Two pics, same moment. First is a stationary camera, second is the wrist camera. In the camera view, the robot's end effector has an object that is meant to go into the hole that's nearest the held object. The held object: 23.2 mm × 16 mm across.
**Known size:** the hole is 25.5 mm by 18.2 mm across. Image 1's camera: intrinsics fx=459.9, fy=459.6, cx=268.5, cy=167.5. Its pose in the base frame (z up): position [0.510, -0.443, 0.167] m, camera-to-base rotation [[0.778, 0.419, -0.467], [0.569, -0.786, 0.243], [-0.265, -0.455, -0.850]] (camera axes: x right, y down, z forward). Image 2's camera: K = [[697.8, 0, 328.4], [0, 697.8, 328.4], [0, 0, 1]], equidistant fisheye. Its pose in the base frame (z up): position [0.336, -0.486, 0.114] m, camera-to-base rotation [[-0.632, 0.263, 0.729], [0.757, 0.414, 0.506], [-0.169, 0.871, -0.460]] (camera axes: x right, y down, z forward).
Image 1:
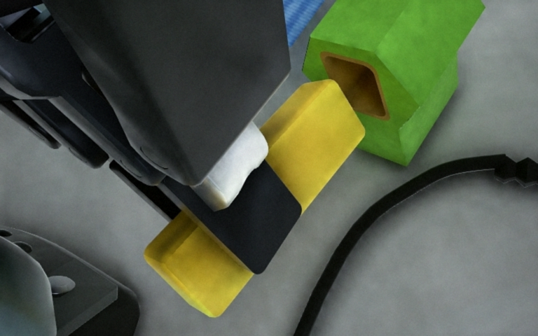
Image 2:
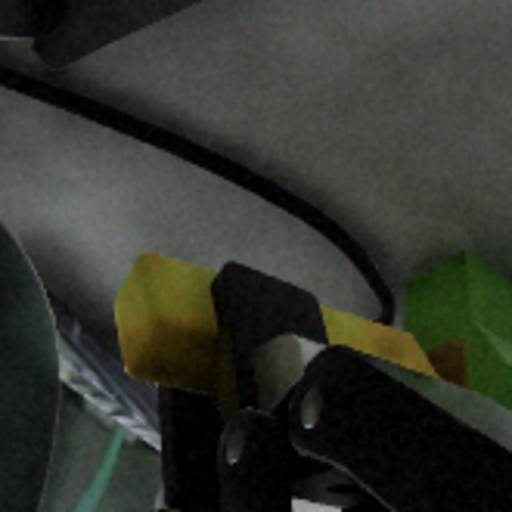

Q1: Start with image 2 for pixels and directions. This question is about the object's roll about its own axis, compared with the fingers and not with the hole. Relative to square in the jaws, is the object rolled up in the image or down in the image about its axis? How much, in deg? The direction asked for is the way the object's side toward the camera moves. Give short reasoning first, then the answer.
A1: Across its leading end, its midline runs from (396, 405) to (432, 362)
Square in the fingers, that would run from (395, 402) to (434, 365)
So it's rolled about 8° up in the image
Answer: 8° up

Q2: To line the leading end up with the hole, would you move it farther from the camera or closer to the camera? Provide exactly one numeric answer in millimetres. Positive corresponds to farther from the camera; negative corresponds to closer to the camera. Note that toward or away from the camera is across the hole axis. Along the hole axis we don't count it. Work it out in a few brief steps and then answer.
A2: Image 2: leading end at (414, 384), hole at (435, 396)
Image 1: leading end at (336, 106), hole at (355, 87)
Let g be the gap along the axis, d the offset away from image 2's camera, and s the offset downward in image 2
s ≈ -0.1 mm
In image 2 it looks 6.1 mm out along the axis: 0.76 g + 0.65 d = 6.1
In image 1 it looks -1.5 mm across the axis (right is positive): 0.99 d + 0.1 s = -1.5
Solving: g = 9.3 mm, d = -1.5 mm
Answer: 1.5

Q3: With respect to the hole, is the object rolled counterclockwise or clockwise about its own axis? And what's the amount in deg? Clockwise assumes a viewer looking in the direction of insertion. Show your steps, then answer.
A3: Across its leading end, its midline runs from (396, 405) to (432, 362)
Matched to the hole, that would run from (393, 394) to (436, 373)
So it's rolled about 25° counterclockwise
Answer: 25° counterclockwise

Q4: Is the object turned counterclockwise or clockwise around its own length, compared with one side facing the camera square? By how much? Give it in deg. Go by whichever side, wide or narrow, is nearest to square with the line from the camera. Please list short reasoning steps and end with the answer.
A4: Across its leading end, its midline runs from (396, 405) to (432, 362)
Square to the camera, that would run from (406, 414) to (421, 354)
So it's rolled about 35° clockwise
Answer: 35° clockwise

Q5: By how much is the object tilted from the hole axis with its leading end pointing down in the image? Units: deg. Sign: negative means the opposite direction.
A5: -10

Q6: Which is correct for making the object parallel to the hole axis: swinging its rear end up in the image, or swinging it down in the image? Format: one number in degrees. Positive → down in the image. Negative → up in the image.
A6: -10

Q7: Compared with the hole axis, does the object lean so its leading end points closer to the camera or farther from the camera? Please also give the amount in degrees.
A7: 6° farther

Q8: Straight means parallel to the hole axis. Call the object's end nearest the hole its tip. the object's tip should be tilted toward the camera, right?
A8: yes
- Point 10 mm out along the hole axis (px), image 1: (339, 110)
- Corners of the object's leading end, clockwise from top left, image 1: (303, 81), (335, 74), (370, 131), (337, 133)
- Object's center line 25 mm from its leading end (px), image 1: (290, 158)
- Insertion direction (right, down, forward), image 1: [0.57, -0.79, 0.24]
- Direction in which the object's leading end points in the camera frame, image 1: [0.61, -0.68, 0.41]
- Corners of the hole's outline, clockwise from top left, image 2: (410, 366), (462, 341), (464, 430), (409, 451)
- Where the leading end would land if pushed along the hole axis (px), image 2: (439, 397)
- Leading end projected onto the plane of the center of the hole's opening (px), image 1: (351, 84)
